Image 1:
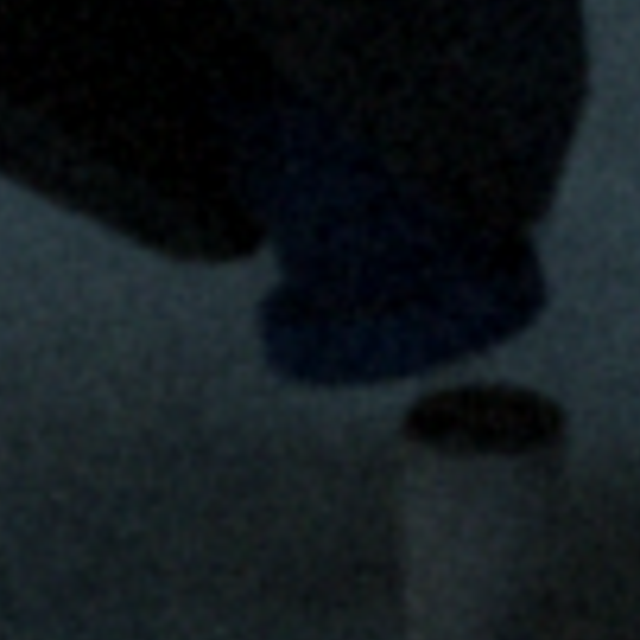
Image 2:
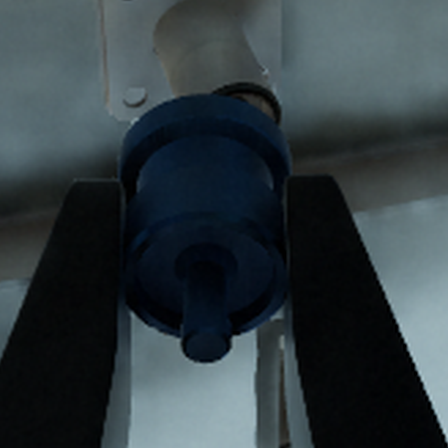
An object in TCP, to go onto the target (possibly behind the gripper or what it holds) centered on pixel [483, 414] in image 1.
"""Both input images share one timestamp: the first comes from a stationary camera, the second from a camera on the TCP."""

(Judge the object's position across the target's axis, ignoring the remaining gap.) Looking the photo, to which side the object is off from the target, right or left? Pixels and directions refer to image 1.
Left
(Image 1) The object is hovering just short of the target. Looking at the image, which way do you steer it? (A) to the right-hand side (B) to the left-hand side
A
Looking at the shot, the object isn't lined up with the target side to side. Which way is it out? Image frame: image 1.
Left
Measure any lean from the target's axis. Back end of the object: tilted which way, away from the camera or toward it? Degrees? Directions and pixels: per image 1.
Away from the camera, 6°
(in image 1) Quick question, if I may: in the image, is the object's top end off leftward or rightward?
It is off 13° leftward.
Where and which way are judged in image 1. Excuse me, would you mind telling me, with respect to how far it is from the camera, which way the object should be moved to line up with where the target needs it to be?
Nearer the camera
